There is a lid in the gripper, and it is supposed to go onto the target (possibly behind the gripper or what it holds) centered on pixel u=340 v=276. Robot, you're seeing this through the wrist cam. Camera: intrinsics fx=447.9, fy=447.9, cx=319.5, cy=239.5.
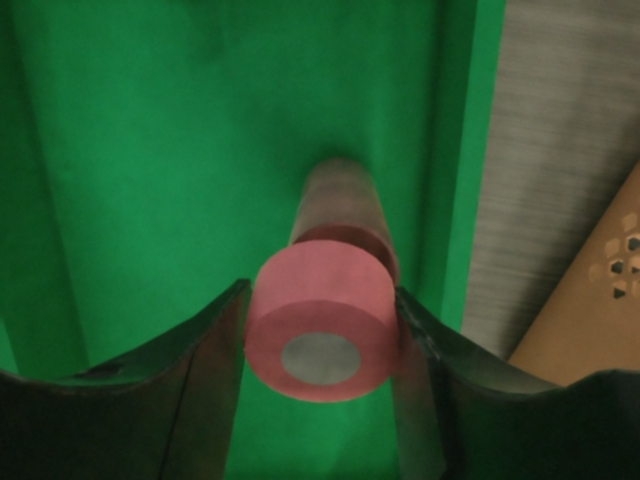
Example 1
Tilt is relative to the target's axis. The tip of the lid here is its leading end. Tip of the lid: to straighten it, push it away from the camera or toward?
Away

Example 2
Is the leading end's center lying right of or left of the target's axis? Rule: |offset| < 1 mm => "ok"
Left

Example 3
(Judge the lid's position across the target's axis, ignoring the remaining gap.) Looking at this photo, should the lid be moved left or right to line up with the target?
It should be moved right.

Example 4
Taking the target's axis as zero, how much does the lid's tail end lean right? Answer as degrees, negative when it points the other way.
-1

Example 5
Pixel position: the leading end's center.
(323, 296)

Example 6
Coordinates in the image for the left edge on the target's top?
(281, 275)

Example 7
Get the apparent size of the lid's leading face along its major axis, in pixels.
140 px

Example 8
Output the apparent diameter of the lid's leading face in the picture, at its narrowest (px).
104 px

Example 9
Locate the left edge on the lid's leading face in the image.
(254, 294)

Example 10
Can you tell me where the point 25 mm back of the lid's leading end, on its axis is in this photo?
(320, 359)

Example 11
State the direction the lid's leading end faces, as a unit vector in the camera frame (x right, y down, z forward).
[0.04, -0.58, 0.81]

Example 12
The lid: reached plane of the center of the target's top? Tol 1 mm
No

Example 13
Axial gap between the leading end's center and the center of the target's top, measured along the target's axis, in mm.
16 mm

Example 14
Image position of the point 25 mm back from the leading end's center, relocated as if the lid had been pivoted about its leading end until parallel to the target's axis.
(321, 342)

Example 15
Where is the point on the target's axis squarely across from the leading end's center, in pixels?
(341, 299)

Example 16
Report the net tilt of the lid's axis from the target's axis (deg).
14 degrees
